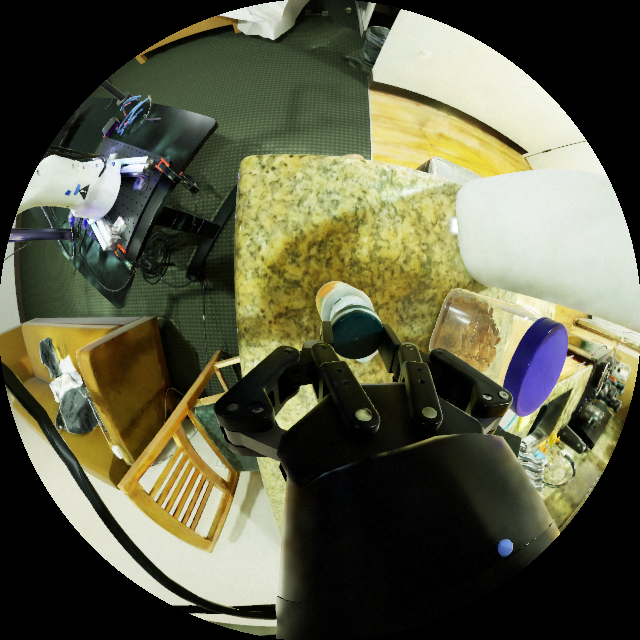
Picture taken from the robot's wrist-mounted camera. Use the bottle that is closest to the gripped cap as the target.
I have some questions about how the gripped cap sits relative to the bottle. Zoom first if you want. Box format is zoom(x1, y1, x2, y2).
zoom(290, 260, 390, 360)
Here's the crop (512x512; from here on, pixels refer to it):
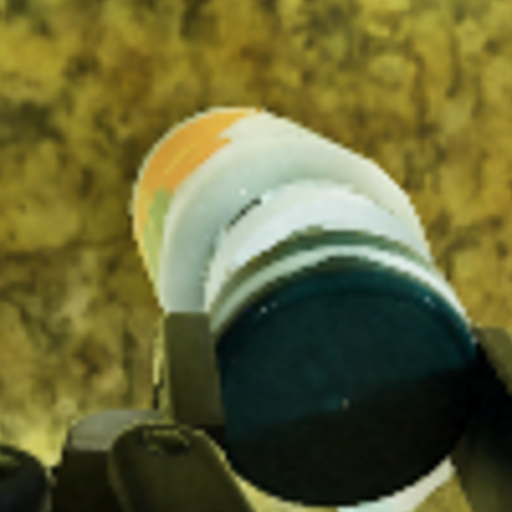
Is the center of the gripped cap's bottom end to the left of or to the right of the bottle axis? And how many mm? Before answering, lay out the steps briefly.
Leading end at (331, 349), bottle at (331, 315)
Gap along the axis ≈ 15.8 mm
Pushed straight on, it lands at (309, 320)
Its miss has a component of 21.6 px to the left
Scale that way ≈ 5.95 px/mm
Offset = 21.6 / 5.95 = 3.6 mm
Answer: 3.6 mm left
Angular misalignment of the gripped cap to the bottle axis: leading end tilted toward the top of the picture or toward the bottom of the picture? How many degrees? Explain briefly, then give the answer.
Leading end at (331, 349)
10 mm back along its center line: (340, 386)
If it were straight, that would be at (347, 370)
The difference has a component of 17.1 px toward the bottom of the picture
At about 6.67 px/mm, that's 17.1 / 6.67 = 2.6 mm
Its tail end leans asin(2.6 / 10) = 15° that way, so its leading end points toward the top of the picture
Answer: 15° up
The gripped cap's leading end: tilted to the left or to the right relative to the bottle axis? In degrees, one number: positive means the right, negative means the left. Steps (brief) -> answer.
Leading end at (331, 349)
10 mm back along its center line: (340, 386)
If it were straight, that would be at (347, 370)
The difference has a component of 5.8 px to the left
At about 6.79 px/mm, that's 5.8 / 6.79 = 0.9 mm
Its tail end leans asin(0.9 / 10) = 5° that way, so its leading end points to the right
Answer: +5
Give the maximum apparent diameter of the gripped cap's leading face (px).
267
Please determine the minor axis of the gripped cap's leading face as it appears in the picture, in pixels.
224
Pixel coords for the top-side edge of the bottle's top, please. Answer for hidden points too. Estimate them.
(335, 198)
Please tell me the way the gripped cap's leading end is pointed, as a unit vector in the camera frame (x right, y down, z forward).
[0.01, -0.50, 0.87]
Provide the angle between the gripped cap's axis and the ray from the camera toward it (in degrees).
33
